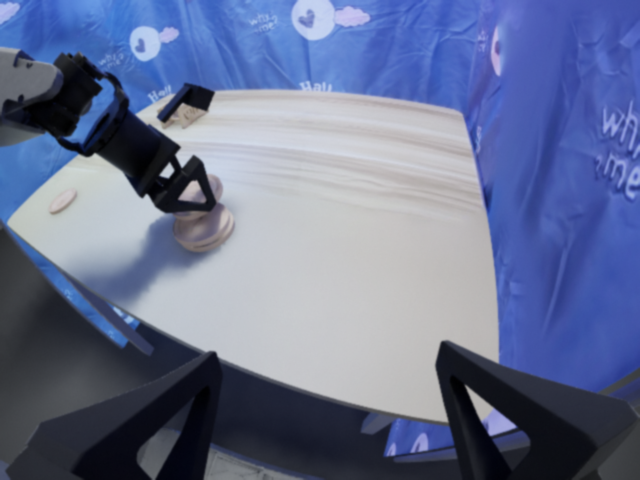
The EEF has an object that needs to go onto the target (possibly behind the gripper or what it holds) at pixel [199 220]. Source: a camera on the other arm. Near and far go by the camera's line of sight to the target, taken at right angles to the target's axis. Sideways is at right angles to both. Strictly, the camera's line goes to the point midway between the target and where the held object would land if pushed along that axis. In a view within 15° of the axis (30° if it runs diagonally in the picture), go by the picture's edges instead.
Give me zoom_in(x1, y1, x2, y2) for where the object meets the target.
zoom_in(130, 160, 240, 270)
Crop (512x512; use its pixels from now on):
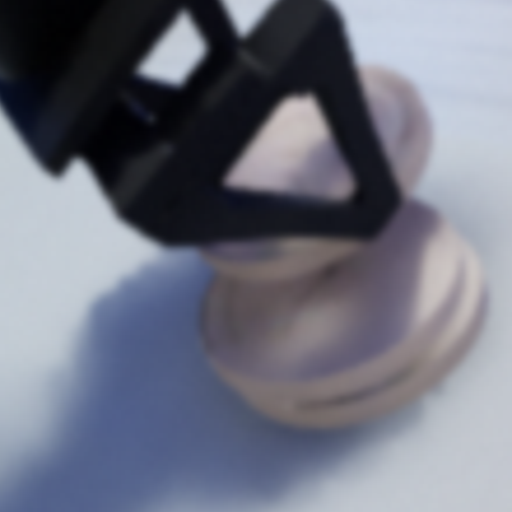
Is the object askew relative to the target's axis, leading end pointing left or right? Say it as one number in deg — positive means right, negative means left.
9
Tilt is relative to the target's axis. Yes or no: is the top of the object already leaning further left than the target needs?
yes
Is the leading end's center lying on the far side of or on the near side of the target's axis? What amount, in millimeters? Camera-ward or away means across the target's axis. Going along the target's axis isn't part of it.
Far side, 30.2 mm
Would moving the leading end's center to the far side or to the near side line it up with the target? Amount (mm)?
Near side, 30.2 mm
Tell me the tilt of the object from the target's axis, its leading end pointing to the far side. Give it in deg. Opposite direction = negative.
4
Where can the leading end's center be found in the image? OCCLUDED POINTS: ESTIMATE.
(311, 177)
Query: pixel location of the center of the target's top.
(325, 279)
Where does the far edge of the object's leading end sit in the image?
(284, 108)
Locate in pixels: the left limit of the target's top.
(198, 334)
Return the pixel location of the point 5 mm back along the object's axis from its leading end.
(304, 165)
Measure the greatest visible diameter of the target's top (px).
276 px
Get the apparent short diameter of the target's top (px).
170 px
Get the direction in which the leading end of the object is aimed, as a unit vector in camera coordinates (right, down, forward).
[0.13, 0.58, 0.80]
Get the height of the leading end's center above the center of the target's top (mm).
13.8 mm
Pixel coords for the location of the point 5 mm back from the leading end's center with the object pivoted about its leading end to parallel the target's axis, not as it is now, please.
(306, 163)
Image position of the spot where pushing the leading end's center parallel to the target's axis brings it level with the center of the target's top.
(325, 213)
